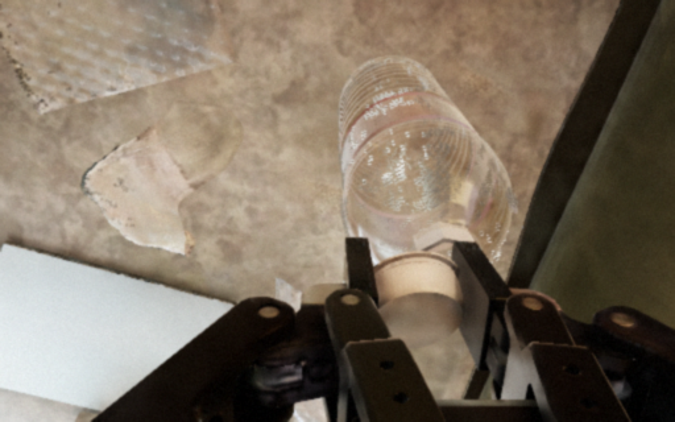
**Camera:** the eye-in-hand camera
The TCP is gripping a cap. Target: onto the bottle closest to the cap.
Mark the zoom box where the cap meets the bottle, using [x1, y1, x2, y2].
[250, 130, 510, 390]
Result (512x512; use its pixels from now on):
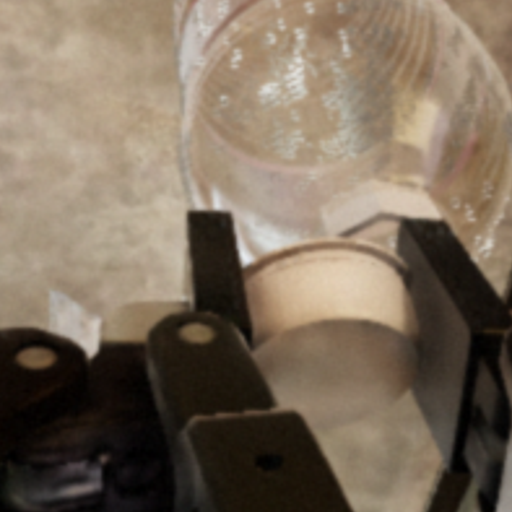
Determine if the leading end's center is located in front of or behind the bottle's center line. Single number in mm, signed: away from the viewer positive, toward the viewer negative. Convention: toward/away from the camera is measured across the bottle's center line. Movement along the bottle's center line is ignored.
-6
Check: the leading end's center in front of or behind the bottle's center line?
In front
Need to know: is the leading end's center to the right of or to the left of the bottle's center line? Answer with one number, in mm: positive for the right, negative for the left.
-12
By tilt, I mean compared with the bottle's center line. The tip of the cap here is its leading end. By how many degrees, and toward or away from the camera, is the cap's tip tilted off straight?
16 degrees, toward the camera.
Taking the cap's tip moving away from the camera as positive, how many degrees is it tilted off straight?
-16°
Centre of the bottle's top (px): (388, 277)
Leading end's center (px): (315, 303)
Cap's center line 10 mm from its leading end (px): (327, 356)
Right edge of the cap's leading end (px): (413, 279)
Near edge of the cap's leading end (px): (293, 239)
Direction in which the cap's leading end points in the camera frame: [-0.08, -0.67, 0.74]
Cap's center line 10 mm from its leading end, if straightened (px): (324, 342)
